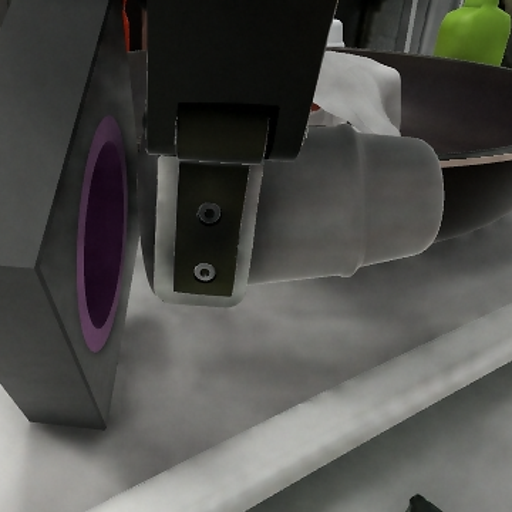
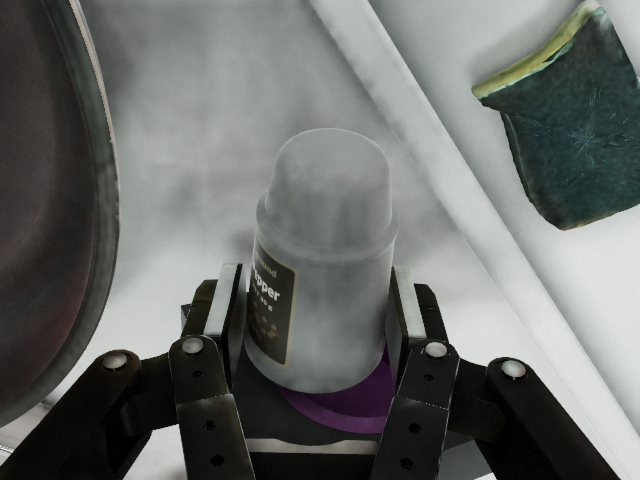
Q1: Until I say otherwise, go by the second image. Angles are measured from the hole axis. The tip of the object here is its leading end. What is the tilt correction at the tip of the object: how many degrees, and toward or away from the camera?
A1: 8° toward the camera

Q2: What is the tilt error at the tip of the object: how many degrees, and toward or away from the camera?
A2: 8° away from the camera

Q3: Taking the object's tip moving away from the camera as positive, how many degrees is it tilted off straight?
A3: 8°

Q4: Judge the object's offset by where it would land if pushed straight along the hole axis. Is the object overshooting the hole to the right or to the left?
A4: left

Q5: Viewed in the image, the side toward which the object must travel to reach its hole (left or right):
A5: Right

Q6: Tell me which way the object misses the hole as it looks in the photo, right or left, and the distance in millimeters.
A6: Left, 15.1 millimeters
